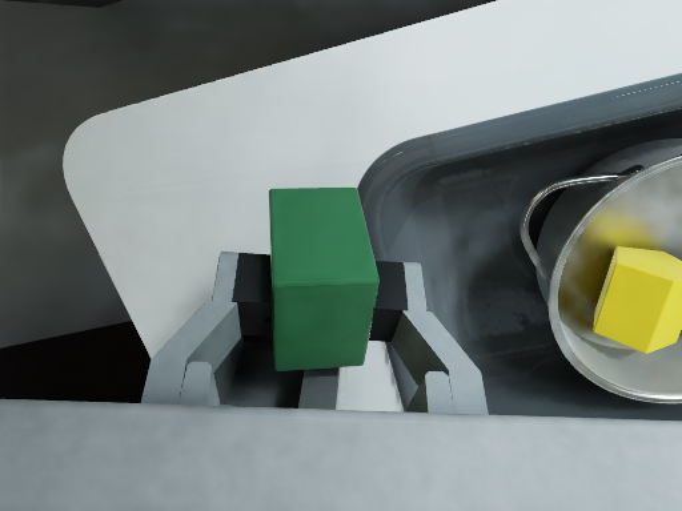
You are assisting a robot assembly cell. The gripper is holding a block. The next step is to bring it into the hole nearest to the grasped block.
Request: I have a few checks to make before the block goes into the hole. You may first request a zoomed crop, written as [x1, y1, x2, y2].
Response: [140, 140, 500, 500]
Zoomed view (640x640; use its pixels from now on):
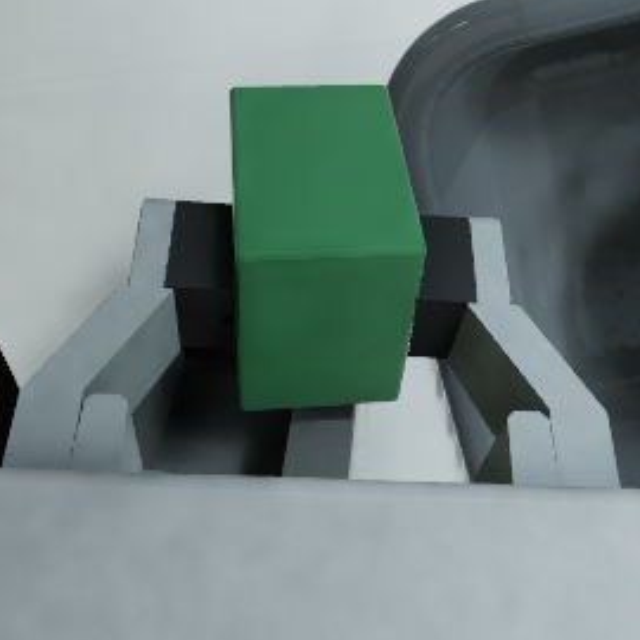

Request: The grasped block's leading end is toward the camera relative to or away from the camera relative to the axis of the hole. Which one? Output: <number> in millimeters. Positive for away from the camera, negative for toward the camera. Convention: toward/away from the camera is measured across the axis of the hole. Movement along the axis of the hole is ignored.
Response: 1.0

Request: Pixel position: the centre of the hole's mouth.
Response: [221, 377]

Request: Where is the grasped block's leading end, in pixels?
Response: [310, 317]

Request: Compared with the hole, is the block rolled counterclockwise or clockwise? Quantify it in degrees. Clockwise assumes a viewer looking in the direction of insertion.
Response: Counterclockwise, 12°

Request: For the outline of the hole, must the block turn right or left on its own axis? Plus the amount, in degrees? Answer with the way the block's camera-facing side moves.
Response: Left, 12°

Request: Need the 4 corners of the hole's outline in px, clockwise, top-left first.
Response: [172, 289], [311, 301], [280, 482], [117, 466]

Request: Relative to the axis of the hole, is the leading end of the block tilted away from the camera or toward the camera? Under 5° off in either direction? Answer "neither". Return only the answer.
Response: neither

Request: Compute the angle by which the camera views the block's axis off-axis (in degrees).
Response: 39°

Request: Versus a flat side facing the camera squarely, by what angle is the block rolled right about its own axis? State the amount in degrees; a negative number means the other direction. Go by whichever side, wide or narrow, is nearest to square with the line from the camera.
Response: 8

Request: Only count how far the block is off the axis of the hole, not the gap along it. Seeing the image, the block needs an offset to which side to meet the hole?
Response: The left

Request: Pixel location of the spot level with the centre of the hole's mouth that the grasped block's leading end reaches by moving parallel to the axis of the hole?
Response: [311, 364]

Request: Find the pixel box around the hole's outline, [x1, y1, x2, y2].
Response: [117, 289, 311, 482]

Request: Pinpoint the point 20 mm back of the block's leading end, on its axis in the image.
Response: [315, 238]

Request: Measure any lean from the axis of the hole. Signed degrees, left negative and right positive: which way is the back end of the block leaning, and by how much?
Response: +3°

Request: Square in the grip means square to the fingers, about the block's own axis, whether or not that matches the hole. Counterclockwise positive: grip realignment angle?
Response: -6°

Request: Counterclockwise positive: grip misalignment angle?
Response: +6°
